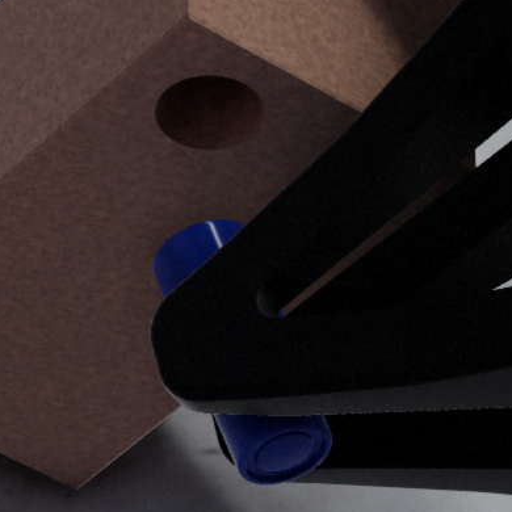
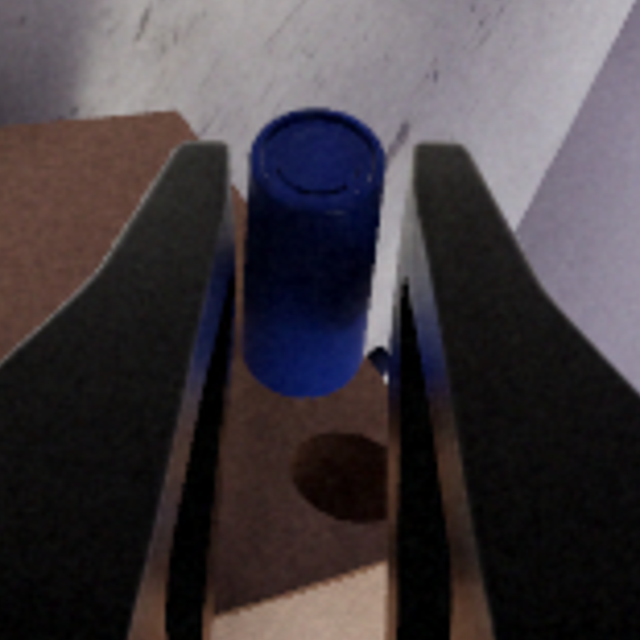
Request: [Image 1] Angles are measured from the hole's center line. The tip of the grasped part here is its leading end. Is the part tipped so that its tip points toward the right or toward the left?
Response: Its tip points toward the left.
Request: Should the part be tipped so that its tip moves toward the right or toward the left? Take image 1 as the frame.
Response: Its tip should move toward the right.
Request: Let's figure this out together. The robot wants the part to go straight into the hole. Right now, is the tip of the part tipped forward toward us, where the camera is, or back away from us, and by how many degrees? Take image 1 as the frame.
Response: Forward toward us, 4 degrees.
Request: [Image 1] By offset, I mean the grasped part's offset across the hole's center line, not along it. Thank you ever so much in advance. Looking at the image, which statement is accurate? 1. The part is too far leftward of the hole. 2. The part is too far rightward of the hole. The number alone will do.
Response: 1
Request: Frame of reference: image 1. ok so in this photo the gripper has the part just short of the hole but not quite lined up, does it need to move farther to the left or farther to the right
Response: farther to the right
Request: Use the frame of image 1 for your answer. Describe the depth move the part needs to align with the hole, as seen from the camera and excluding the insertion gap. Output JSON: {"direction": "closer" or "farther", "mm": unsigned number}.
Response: {"direction": "closer", "mm": 10.5}
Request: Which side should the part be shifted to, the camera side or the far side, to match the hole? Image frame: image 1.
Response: The camera side, 10.5 mm.
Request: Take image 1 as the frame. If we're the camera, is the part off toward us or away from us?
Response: away from us
